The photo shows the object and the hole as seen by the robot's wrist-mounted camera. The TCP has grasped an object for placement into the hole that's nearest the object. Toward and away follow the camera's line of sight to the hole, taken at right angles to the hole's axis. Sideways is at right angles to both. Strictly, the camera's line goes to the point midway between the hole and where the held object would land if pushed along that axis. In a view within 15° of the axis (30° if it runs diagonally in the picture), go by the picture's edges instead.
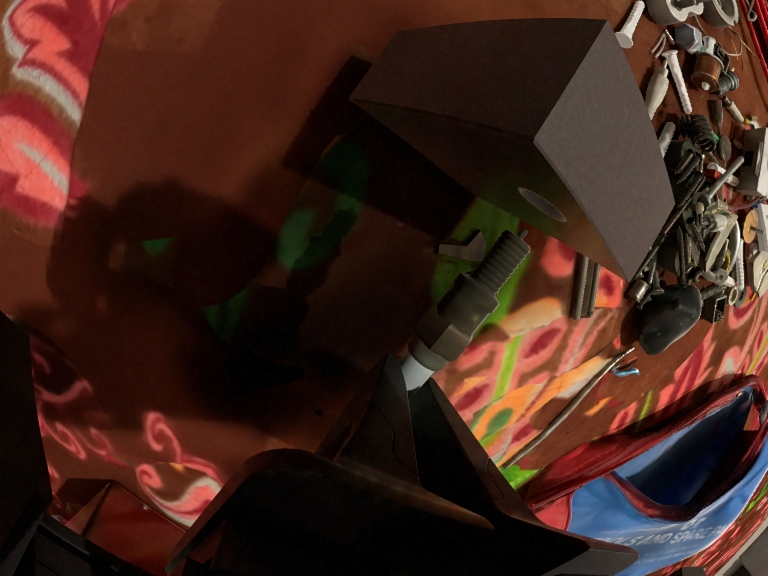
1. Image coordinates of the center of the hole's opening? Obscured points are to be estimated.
(542,204)

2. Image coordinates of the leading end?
(525,229)

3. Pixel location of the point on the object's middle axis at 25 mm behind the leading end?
(470,301)

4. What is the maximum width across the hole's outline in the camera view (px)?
54

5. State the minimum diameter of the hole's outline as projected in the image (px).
11

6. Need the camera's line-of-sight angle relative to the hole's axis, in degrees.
78

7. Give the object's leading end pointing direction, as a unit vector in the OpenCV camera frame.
[0.58, -0.78, -0.22]

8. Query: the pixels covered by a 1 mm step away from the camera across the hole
0.7

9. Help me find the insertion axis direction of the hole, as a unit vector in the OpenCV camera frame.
[0.54, -0.81, -0.21]

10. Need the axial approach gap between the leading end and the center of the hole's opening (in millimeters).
9.4

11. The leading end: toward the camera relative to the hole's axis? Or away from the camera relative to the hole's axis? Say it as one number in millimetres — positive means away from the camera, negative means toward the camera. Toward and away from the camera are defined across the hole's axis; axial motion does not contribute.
-4.5

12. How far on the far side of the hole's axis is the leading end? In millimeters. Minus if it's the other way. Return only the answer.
-4.5

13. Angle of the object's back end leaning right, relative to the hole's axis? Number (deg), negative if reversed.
-3

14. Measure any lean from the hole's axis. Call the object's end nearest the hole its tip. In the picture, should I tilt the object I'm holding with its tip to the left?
Yes
